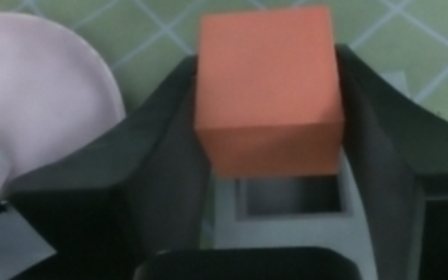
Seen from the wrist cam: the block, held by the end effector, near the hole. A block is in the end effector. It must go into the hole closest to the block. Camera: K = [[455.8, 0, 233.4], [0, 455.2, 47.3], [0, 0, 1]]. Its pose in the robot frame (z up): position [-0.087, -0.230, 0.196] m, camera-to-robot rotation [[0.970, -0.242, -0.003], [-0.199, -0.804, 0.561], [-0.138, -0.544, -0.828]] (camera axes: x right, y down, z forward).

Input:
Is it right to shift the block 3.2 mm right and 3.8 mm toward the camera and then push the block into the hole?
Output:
Not yet. Tilt the block's rear end 2° toward the camera, pivoting on its bottom. Then make that move, and slide it straight in.
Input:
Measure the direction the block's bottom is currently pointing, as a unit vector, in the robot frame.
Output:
[-0.01, -0.03, -1.00]
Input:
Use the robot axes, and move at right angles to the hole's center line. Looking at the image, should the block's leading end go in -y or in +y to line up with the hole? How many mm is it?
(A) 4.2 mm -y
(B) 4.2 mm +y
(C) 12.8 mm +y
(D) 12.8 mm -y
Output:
A
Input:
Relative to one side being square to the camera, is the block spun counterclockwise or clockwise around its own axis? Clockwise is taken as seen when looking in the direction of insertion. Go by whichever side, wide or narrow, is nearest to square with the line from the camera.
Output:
Clockwise
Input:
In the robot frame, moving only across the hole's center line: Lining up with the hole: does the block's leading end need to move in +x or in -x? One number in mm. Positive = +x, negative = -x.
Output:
2.7
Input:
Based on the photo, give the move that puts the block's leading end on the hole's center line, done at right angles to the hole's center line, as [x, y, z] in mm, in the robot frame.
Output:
[2.7, -4.2, 0.0]
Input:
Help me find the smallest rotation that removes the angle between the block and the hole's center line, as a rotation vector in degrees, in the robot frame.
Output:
[2, 0, 0]
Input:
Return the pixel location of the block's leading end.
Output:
(274, 122)
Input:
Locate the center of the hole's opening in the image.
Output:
(289, 162)
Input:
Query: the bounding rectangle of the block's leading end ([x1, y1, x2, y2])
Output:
[217, 72, 338, 179]
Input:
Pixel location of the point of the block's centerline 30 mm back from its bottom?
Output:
(266, 72)
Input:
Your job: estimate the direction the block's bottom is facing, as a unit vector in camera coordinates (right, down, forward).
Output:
[0.14, 0.57, 0.81]
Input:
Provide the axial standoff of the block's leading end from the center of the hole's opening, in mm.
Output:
27.6 mm
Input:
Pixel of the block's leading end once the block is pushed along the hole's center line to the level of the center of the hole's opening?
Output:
(279, 153)
